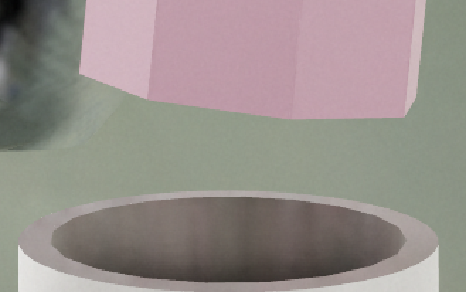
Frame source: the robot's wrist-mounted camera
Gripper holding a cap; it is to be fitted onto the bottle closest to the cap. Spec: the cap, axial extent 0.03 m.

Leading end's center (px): [227, 235]
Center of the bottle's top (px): [251, 86]
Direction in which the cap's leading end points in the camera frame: [0.00, -1.00, -0.01]
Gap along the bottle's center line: 9.2 mm
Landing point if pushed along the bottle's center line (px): [243, 74]
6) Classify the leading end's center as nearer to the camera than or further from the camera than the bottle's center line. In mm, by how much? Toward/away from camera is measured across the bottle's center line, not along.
Further, 4.3 mm
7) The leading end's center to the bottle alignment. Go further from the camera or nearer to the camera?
Nearer
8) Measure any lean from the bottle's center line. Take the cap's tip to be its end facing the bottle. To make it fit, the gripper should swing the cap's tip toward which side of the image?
Right
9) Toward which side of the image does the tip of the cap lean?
Left
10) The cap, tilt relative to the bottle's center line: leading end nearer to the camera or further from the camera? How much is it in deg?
0°
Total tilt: 6°
